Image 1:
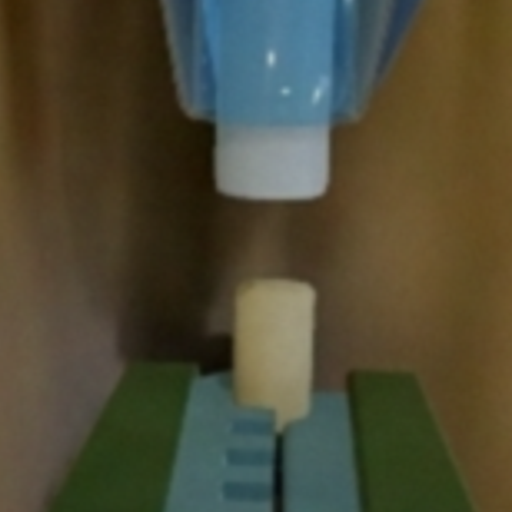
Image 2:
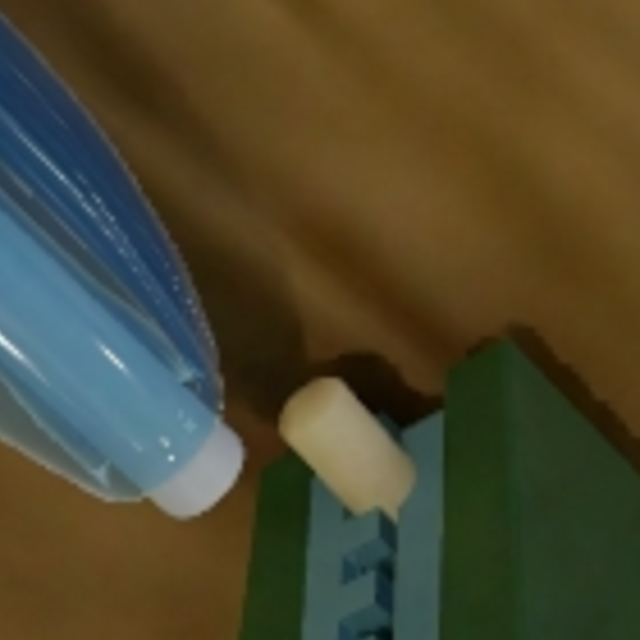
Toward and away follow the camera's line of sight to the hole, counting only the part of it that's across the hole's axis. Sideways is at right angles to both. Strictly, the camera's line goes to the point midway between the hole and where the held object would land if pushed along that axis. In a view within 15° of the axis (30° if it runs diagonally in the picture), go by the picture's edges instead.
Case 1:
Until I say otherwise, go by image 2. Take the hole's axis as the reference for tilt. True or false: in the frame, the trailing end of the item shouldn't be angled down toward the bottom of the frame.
True
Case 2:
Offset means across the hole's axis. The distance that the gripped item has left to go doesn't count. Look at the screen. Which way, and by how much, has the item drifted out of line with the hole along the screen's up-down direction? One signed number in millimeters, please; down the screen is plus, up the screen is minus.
-5 mm
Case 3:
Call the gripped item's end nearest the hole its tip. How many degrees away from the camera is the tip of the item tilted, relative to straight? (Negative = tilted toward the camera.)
4°
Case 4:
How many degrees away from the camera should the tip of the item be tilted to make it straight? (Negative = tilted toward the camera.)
-4°
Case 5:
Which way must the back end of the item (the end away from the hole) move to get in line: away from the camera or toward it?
Away from the camera
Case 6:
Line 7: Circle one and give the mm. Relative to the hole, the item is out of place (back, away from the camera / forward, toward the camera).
Back, away from the camera, 8 mm
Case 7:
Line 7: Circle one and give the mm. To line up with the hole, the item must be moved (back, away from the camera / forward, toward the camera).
Forward, toward the camera, 8 mm
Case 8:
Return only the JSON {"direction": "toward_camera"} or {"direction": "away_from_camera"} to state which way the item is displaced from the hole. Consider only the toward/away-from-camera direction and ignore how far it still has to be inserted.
{"direction": "away_from_camera"}
